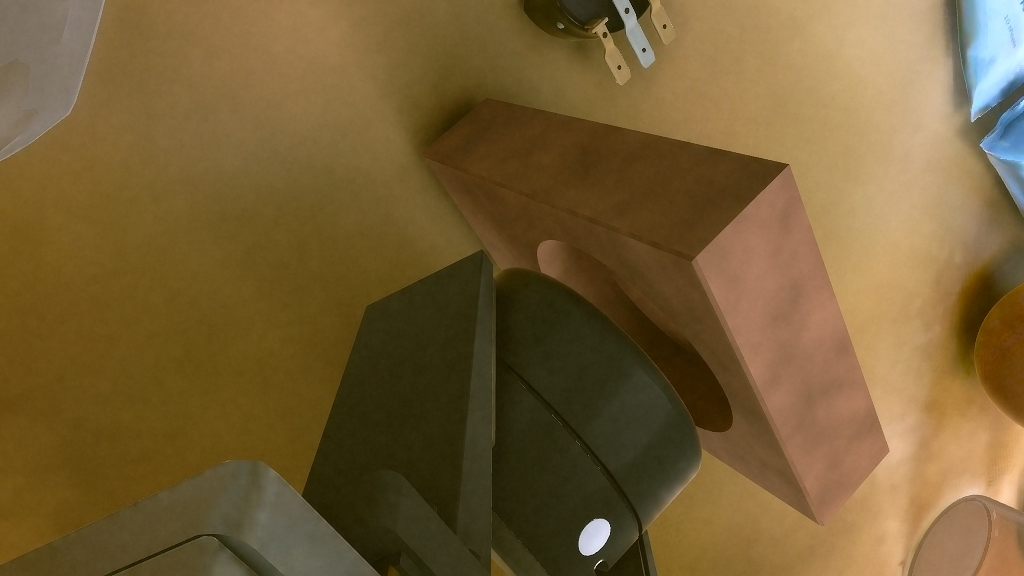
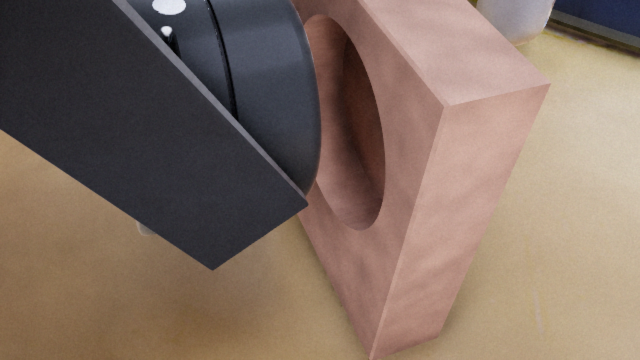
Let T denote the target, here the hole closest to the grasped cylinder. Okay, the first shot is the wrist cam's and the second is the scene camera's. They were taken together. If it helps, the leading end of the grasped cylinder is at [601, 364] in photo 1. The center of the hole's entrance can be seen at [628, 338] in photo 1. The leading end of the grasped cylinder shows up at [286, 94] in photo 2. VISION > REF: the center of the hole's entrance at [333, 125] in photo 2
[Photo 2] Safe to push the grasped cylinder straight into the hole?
Not yet. Swing the grasped cylinder's back end 3° toward the bottom of the picture, pivoting on its leading end. Move the grasped cylinder 10.2 mm toward the bottom of the picture. Then push it straight in.
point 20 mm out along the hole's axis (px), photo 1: [564, 402]
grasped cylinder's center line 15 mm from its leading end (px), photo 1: [549, 415]
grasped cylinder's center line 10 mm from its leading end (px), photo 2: [247, 99]
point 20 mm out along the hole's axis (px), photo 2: [260, 141]
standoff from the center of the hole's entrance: 10.8 mm
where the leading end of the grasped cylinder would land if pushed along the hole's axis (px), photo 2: [325, 86]
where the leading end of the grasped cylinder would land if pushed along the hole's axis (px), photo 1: [637, 327]
